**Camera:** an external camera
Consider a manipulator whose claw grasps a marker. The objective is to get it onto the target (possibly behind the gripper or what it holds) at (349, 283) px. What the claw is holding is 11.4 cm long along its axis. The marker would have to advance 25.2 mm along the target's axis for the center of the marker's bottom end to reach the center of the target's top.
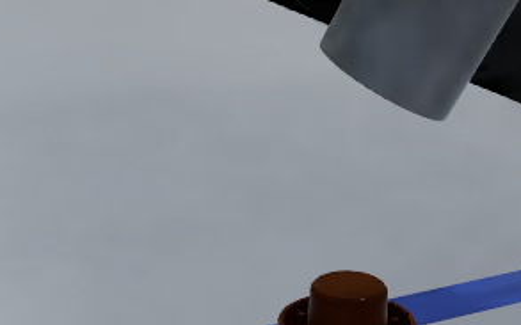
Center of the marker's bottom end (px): (382,82)
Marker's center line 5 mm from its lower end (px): (404,44)
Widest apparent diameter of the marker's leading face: 147 px
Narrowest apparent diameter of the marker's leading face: 26 px
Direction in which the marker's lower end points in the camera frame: [-0.48, 0.77, 0.43]
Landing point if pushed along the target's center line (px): (370,277)
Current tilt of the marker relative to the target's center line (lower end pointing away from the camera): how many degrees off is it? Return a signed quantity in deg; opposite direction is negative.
-4
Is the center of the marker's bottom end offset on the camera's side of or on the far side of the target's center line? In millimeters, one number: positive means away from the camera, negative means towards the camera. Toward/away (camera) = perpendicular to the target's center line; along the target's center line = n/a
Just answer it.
+2.3
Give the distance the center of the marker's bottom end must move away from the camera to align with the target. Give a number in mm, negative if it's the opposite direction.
-2.3
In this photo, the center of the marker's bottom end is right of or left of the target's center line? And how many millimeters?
Right, 2.6 mm
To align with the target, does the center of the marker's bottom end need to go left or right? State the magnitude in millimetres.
Left, 2.6 mm
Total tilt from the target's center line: 27 degrees
